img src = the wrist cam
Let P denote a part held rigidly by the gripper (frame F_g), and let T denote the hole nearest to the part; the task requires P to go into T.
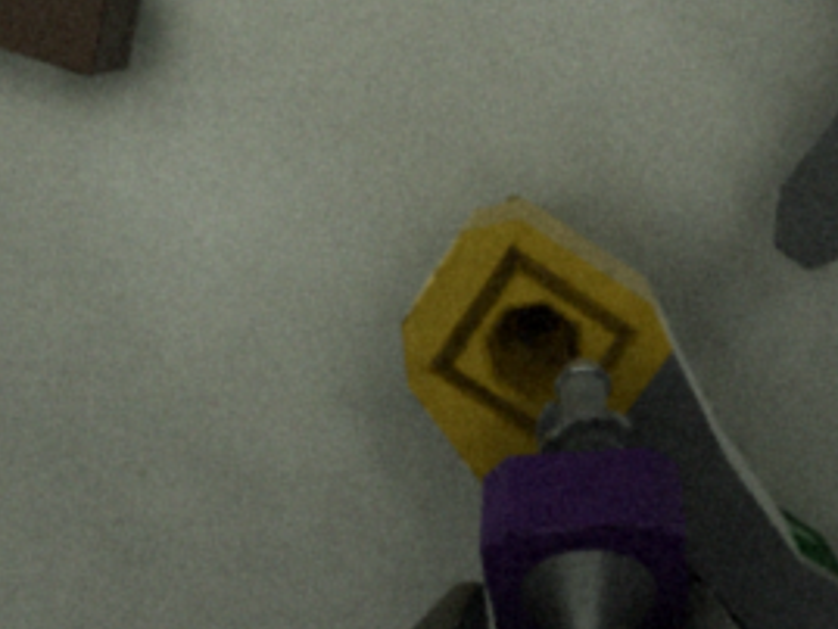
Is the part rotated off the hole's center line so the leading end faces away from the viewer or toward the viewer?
toward
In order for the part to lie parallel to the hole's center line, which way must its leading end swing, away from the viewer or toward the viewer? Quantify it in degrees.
away, 26°
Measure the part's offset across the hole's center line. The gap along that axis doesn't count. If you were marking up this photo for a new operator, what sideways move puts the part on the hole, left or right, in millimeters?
Left, 6.3 mm
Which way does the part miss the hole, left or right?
right
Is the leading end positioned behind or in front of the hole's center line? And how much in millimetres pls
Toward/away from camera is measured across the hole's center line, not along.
in front, 1.0 mm
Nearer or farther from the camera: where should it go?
farther
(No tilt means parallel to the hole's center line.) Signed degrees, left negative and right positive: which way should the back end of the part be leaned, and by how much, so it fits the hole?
-3°
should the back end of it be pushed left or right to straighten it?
left
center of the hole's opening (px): (534, 351)
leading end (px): (582, 372)
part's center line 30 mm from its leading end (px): (587, 562)
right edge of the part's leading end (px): (607, 373)
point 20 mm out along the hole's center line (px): (528, 397)
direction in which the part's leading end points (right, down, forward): [-0.03, -0.74, 0.67]
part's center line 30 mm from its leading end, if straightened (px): (582, 456)
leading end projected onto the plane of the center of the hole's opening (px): (582, 347)
